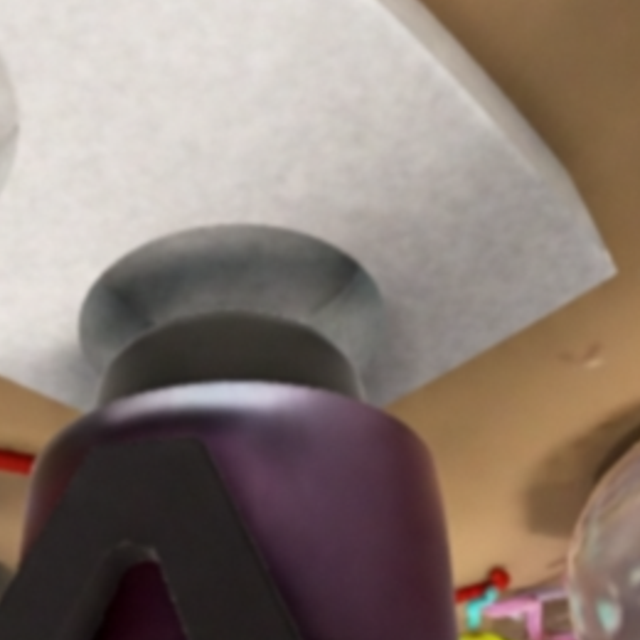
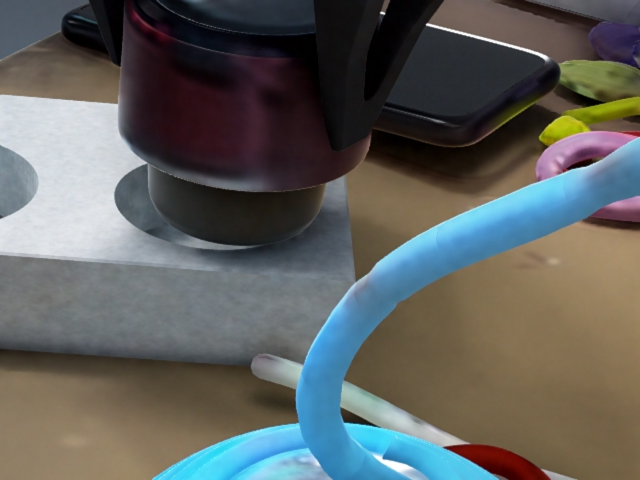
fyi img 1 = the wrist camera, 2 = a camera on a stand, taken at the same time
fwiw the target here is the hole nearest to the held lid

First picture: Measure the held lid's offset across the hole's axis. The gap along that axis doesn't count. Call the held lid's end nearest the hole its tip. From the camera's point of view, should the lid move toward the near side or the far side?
Toward the near side.
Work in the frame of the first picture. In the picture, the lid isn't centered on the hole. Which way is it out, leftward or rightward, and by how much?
Leftward, 0.8 mm
